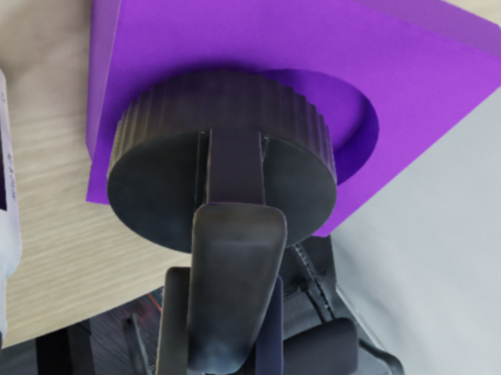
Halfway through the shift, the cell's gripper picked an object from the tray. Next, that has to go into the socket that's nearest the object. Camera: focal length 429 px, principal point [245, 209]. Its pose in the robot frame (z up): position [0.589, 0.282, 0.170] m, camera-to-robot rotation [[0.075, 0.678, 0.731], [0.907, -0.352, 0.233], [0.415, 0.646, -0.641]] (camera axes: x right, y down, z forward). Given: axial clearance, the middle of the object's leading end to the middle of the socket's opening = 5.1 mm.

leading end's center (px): [224, 154]
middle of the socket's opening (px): [274, 151]
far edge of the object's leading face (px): [233, 211]
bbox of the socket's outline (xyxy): [169, 69, 378, 205]
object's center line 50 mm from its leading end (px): [219, 298]
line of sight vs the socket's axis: 51°
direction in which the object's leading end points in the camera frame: [0.00, -0.84, 0.55]
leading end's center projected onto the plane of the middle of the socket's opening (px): [224, 142]
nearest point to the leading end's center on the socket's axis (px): [275, 162]
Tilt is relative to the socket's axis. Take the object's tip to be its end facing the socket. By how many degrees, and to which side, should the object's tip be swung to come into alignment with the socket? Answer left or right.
3 degrees, left
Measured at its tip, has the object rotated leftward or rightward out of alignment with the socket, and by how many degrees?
Rightward, 3°
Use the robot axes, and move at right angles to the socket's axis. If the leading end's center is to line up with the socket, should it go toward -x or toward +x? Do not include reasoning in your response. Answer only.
+x
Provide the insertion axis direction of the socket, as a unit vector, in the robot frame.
[-0.20, 0.37, -0.91]
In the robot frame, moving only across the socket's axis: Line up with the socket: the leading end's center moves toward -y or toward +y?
+y
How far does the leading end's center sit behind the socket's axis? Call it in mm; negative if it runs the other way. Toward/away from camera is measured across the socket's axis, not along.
-6.9
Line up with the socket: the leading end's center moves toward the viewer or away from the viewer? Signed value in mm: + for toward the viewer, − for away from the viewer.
-6.9
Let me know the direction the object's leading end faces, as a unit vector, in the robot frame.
[-0.17, 0.42, -0.89]
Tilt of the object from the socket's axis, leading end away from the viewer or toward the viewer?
away
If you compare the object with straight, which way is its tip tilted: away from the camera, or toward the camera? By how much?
Away from the camera, 2 degrees
